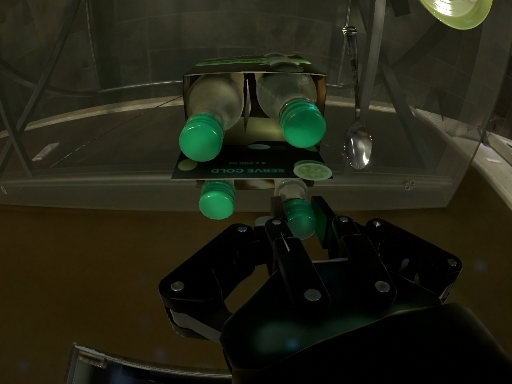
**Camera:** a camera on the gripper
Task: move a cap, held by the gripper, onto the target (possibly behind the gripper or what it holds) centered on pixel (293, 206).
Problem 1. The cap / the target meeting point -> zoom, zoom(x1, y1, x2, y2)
zoom(260, 170, 360, 270)
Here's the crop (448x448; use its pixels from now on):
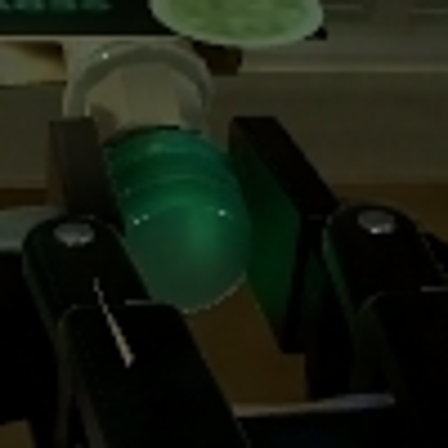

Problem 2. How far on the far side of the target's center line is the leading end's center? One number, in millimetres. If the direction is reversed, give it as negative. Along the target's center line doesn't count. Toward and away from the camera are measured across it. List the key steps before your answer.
Leading end at (158, 189), target at (151, 163)
Gap along the axis ≈ 1.8 mm
Pushed straight on, it lands at (157, 182)
Its miss has a component of 18.9 px to the far side
Scale that way ≈ 4.32 px/mm
Offset = 18.9 / 4.32 = 4.4 mm
Answer: 4.4

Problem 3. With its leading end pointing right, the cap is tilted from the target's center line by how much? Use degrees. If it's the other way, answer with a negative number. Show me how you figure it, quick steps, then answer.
Leading end at (158, 189)
10 mm back along its center line: (168, 232)
If it were straight, that would be at (168, 235)
The difference has a component of 0.7 px right
At about 6.44 px/mm, that's 0.7 / 6.44 = 0.1 mm
Its back end leans asin(0.1 / 10) = 1° that way, so its leading end points left
Answer: -1

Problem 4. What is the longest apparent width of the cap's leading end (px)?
156 px

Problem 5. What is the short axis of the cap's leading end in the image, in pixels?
113 px

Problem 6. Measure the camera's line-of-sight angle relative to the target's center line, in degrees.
45 degrees

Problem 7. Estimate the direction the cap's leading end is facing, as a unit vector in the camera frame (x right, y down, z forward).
[-0.03, -0.60, 0.80]
